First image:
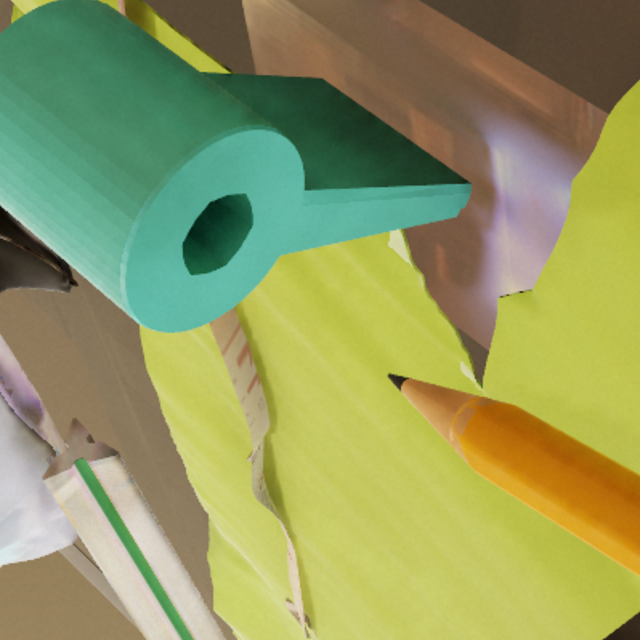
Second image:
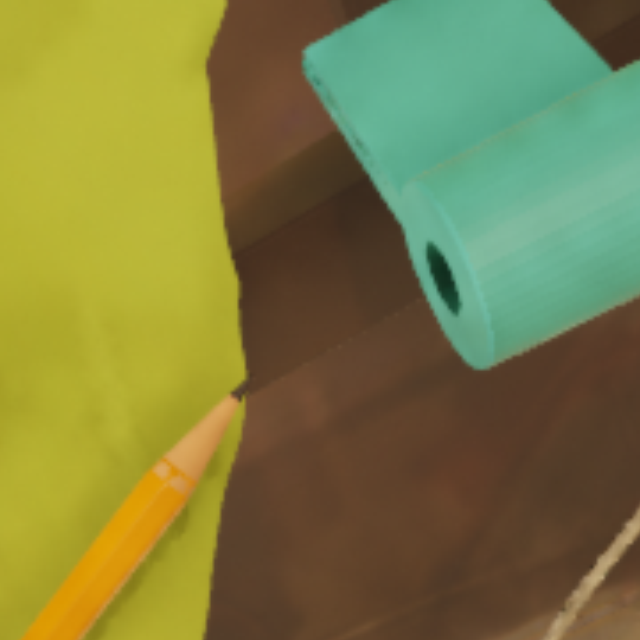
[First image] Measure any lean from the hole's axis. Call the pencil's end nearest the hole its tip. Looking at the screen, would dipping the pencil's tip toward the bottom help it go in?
No
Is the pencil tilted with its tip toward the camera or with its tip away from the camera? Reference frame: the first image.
It's tilted 26.6° with its tip away from the camera.
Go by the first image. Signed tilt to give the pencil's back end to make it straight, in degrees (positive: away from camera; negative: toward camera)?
+26.6°
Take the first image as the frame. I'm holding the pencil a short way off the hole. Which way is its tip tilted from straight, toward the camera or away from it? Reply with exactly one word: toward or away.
away
